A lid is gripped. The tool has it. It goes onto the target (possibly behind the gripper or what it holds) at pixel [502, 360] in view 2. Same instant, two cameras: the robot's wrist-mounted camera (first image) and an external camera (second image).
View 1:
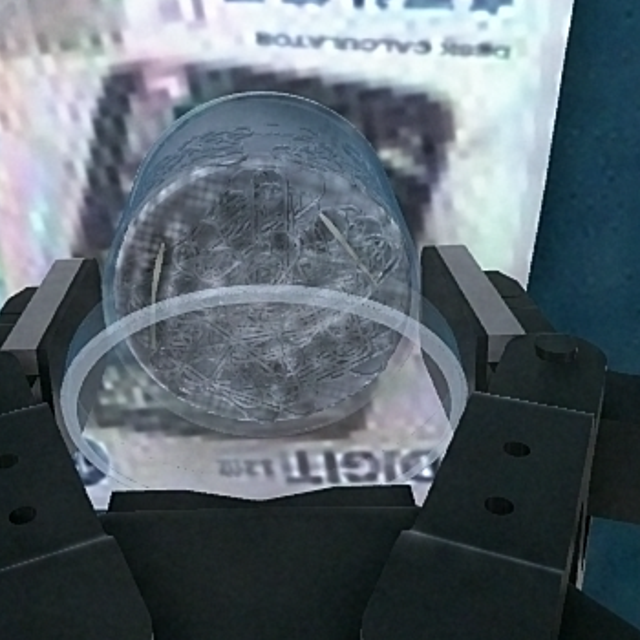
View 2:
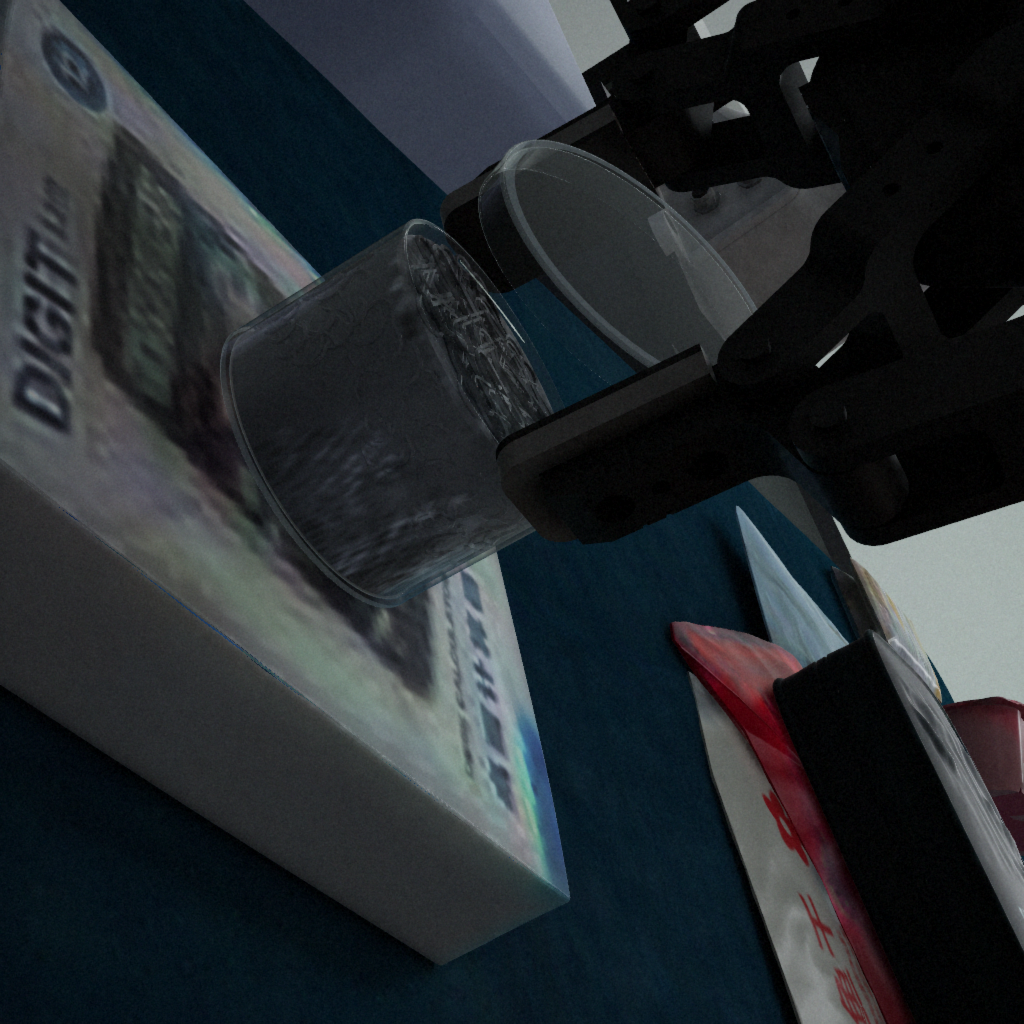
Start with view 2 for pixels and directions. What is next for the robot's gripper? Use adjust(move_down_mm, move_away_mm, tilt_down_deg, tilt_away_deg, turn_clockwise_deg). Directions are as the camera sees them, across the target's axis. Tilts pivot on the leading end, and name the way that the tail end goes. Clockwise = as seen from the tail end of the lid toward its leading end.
adjust(-0.1, -0.3, 16, 15, 0)
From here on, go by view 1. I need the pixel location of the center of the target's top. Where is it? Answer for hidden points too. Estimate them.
(261,306)
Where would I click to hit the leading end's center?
(261,381)
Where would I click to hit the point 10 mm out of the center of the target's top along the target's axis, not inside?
(262,335)
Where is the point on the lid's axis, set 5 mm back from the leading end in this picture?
(262,409)
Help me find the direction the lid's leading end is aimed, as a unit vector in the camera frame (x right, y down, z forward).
[0.01, -0.69, 0.72]
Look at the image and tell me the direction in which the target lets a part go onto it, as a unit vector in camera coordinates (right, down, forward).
[0.04, -0.38, 0.92]
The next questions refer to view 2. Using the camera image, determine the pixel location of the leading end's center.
(618,293)
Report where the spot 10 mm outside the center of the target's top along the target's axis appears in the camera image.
(550,332)
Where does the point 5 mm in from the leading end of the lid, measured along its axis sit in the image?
(637,273)
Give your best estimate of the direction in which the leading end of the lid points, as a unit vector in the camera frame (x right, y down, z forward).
[-0.59, 0.61, 0.53]
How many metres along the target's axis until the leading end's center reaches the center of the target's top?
0.024 m
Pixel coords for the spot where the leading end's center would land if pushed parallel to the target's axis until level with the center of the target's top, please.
(502,361)
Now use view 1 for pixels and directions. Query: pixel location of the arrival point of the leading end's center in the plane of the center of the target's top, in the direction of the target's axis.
(260,305)
